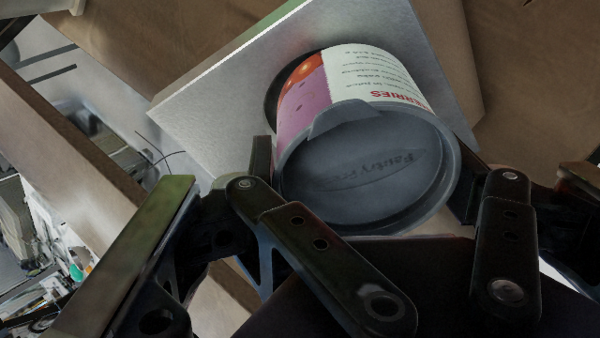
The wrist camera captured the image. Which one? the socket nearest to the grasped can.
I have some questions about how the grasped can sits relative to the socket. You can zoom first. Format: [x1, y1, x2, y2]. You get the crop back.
[140, 0, 470, 330]
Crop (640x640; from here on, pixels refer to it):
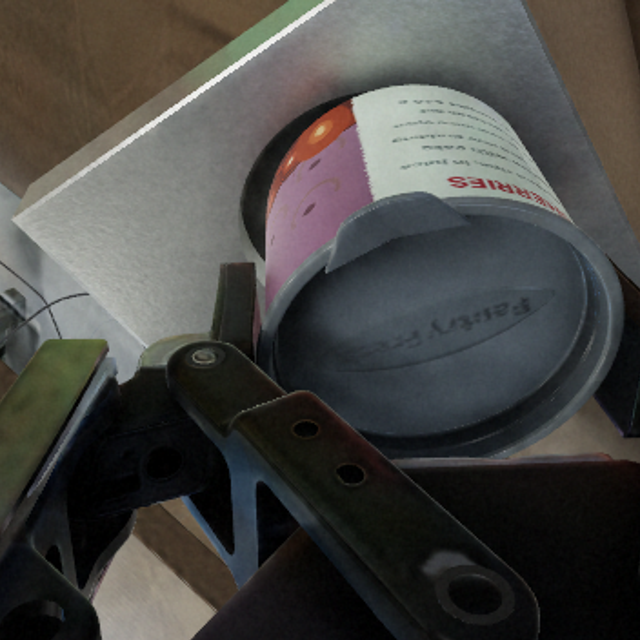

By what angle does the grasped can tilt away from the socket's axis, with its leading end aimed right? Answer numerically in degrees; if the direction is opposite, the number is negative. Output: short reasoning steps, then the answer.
Leading end at [398, 209]
50 mm back along its center line: [437, 353]
If it were straight, that would be at [432, 345]
The difference has a component of 3.9 px right
At about 5.5 px/mm, that's 3.9 / 5.5 = 0.7 mm
Its rear end leans asin(0.7 / 50) = 1° that way, so its leading end points left
Answer: -1

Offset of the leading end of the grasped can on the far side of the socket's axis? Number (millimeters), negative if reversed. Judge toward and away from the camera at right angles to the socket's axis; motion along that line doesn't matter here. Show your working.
Leading end at [398, 209], socket at [372, 221]
Gap along the axis ≈ 5.0 mm
Pushed straight in, it lands at [395, 199]
Its miss has a component of 16.5 px closer to the camera
Scale that way ≈ 3.62 px/mm
Offset = 16.5 / 3.62 = 4.6 mm
Answer: -4.6

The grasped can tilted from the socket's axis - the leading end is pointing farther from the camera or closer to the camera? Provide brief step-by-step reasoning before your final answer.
Leading end at [398, 209]
50 mm back along its center line: [437, 353]
If it were straight, that would be at [432, 345]
The difference has a component of 9.3 px farther from the camera
At about 4.13 px/mm, that's 9.3 / 4.13 = 2.3 mm
Its rear end leans asin(2.3 / 50) = 3° that way, so its leading end points closer to the camera
Answer: Closer
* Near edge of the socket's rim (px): [342, 94]
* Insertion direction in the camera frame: [-0.04, -0.61, 0.79]
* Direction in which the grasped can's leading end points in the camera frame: [-0.06, -0.65, 0.76]
